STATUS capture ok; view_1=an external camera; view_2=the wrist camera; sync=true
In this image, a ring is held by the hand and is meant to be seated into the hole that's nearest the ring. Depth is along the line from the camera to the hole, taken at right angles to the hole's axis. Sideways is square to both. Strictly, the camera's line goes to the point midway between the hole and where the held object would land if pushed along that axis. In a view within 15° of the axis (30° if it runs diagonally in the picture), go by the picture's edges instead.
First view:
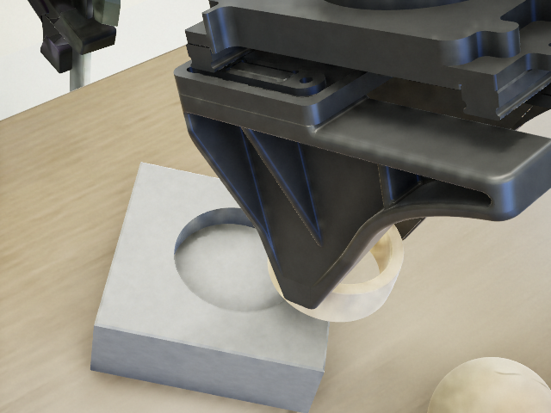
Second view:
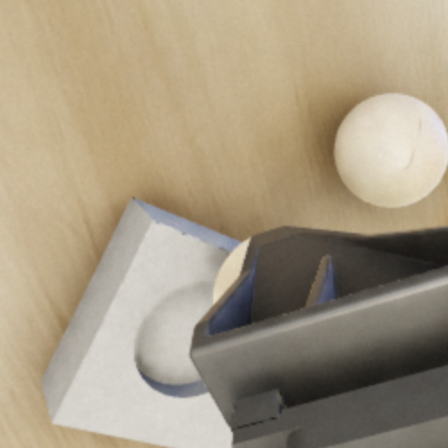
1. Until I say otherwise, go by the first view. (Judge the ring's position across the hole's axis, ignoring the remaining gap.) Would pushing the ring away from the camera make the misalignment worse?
No
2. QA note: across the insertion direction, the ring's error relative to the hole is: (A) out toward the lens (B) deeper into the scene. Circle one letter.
A
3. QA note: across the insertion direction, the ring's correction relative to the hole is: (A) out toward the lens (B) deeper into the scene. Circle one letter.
B
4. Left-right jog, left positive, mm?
29.2 mm
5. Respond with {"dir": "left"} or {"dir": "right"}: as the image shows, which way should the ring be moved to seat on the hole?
{"dir": "left"}
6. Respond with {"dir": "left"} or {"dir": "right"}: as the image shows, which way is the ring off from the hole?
{"dir": "right"}
